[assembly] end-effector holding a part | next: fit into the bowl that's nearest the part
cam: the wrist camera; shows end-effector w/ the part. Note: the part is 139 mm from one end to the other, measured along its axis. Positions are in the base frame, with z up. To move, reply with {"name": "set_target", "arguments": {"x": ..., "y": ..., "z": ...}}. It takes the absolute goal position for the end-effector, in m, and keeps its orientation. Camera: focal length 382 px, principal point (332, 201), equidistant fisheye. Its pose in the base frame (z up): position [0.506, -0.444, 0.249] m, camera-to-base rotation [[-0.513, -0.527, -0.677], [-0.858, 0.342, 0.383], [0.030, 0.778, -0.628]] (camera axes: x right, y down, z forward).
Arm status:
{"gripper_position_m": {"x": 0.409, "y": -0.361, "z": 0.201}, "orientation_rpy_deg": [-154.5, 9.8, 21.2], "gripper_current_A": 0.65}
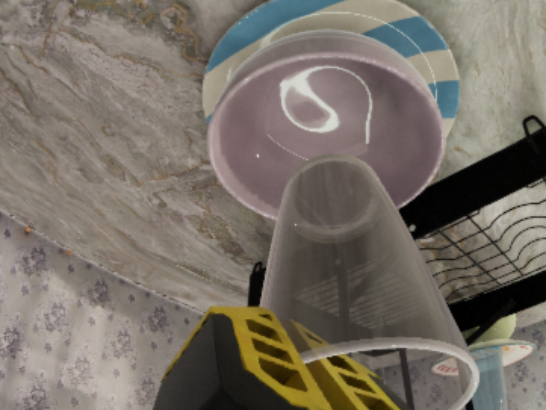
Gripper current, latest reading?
0.65 A
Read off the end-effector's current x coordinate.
0.409
